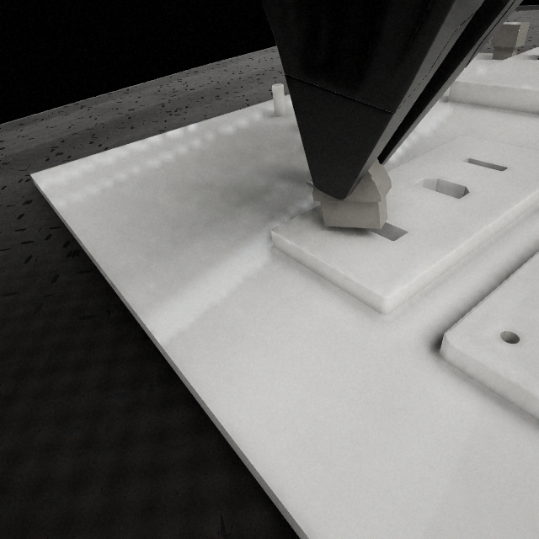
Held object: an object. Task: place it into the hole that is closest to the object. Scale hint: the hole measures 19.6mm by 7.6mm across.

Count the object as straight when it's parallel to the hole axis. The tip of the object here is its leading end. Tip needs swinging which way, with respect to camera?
Away from the camera.
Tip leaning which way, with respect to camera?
Toward the camera.
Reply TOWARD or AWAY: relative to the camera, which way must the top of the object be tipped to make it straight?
TOWARD
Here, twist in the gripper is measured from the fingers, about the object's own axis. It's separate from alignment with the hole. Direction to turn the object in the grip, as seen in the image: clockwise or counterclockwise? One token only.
clockwise
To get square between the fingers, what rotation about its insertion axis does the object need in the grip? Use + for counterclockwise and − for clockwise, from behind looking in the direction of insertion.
-12°
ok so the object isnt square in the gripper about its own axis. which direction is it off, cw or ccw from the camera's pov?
ccw
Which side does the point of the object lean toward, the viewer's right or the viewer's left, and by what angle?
The viewer's right, 8°
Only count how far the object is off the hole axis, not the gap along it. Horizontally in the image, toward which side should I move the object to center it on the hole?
The right.
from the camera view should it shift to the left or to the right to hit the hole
to the right
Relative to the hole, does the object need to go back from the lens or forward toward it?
Back from the lens, 5.3 mm.
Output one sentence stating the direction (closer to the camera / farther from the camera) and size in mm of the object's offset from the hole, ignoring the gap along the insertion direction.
The object is 5.3 mm closer to the camera.
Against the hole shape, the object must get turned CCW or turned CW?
CW
